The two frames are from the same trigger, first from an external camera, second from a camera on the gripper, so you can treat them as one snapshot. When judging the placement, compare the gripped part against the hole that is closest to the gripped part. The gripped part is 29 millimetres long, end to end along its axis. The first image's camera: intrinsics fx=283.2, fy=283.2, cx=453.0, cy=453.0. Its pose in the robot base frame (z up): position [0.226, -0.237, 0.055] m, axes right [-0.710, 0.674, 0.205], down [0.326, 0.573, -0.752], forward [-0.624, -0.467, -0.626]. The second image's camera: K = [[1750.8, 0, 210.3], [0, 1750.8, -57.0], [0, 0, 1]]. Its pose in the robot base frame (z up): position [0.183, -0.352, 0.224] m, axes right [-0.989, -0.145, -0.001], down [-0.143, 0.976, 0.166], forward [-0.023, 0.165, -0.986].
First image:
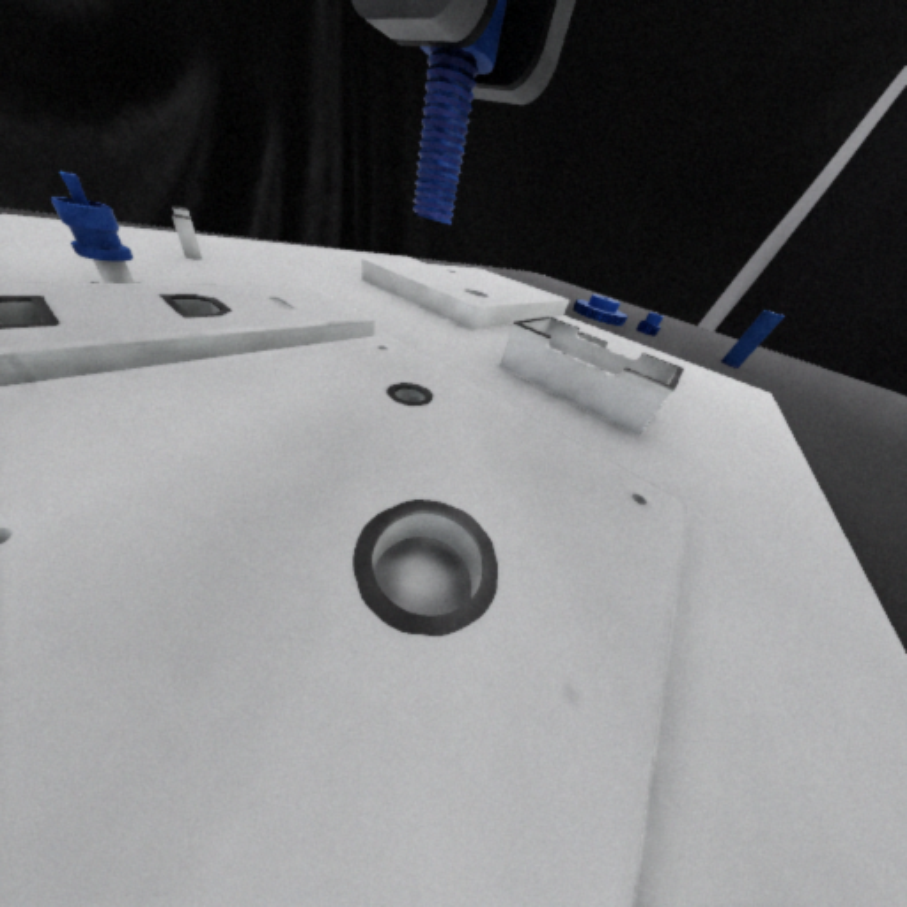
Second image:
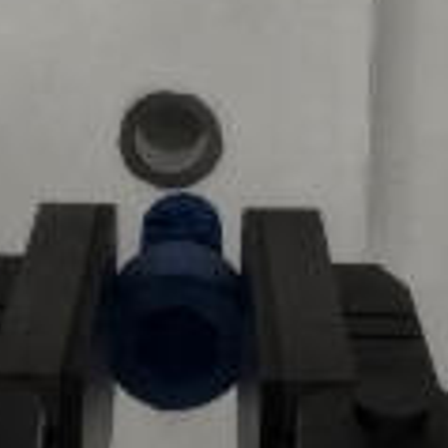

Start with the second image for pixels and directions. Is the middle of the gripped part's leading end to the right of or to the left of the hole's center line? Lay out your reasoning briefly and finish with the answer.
Leading end at (181, 228), hole at (170, 140)
Gap along the axis ≈ 38.6 mm
Pushed straight in, it lands at (187, 126)
Its miss has a component of 15.8 px to the right
Scale that way ≈ 8.11 px/mm
Offset = 15.8 / 8.11 = 1.9 mm
Answer: Right

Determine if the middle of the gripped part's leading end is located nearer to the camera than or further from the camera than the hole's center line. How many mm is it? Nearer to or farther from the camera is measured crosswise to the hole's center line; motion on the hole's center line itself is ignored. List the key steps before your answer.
The second image: leading end at (181, 228), hole at (170, 140)
The first image: leading end at (432, 219), hole at (410, 393)
Let g be the gap along the axis, d the offset away from the second image's camera, and s the offset to the right in the second image
s ≈ 1.9 mm
In the second image it looks 8.7 mm out along the axis: 0.28 g + 0.96 d - 0.02 s = 8.7
In the first image it looks 35.2 mm out along the axis: 0.88 g - 0.34 d + 0.34 s = 35.2
Solving: g = 38.4 mm, d = -2.1 mm
Answer: Nearer, 2.1 mm
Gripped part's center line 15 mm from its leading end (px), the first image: (447, 107)
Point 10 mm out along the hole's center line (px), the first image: (414, 359)
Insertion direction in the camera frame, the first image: [-0.21, 0.75, 0.63]
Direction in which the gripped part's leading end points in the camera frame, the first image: [-0.22, 0.74, 0.64]
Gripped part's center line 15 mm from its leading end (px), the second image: (179, 284)
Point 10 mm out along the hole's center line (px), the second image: (168, 164)
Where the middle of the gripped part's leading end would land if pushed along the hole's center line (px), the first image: (411, 389)

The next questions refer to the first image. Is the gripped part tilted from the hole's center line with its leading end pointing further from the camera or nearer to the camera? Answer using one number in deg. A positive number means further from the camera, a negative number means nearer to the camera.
1

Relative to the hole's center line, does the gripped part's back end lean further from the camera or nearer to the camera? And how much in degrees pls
Nearer, 1°
